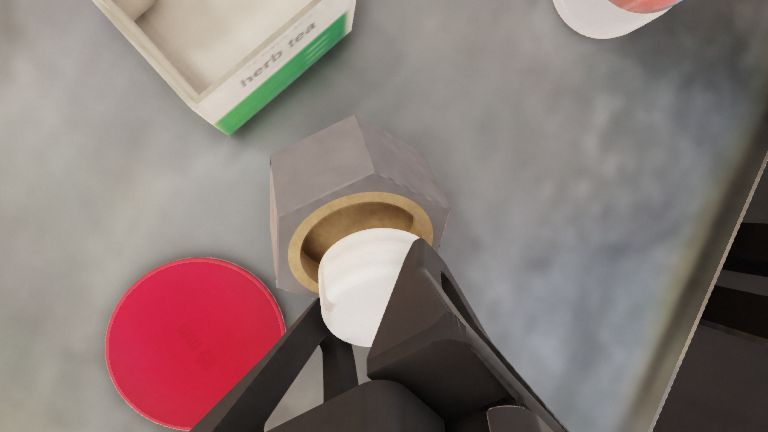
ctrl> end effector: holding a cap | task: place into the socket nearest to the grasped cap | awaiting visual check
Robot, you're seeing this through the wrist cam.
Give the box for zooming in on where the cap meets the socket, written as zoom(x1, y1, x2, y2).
zoom(260, 160, 480, 380)
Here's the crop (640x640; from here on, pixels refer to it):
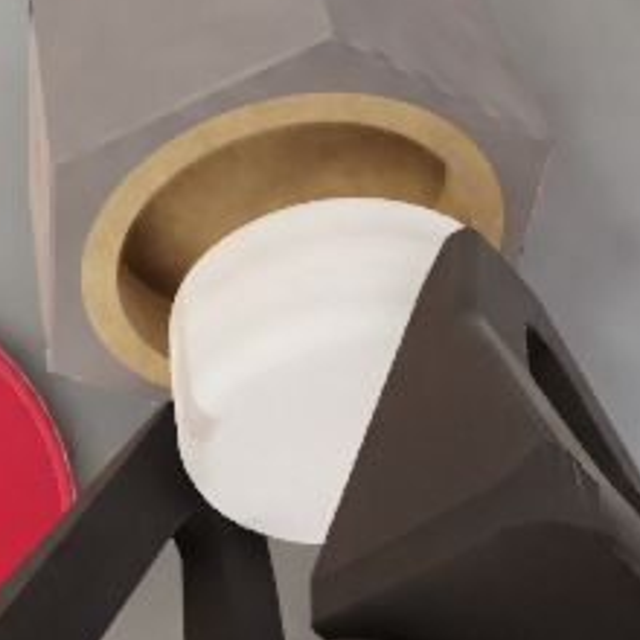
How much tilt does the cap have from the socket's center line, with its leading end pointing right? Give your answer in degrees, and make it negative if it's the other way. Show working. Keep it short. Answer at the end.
Leading end at x=342, y=317
20 mm back along its center line: x=357, y=448
If it were straight, that would be at x=381, y=445
The difference has a component of 23.5 px left
At about 8.89 px/mm, that's 23.5 / 8.89 = 2.6 mm
Its back end leans asin(2.6 / 20) = 7° that way, so its leading end points right
Answer: 7
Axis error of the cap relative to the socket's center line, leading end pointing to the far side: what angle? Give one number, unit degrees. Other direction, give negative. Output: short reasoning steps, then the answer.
Leading end at x=342, y=317
20 mm back along its center line: x=357, y=448
If it were straight, that would be at x=381, y=445
The difference has a component of 3.0 px to the near side
At about 5.34 px/mm, that's 3.0 / 5.34 = 0.6 mm
Its back end leans asin(0.6 / 20) = 2° that way, so its leading end points to the far side
Answer: 2
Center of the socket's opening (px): x=297, y=260
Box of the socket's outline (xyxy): [116, 121, 470, 380]
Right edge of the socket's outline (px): x=470, y=210
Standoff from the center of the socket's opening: 10.8 mm
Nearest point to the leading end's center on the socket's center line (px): x=315, y=322
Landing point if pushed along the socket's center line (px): x=324, y=255
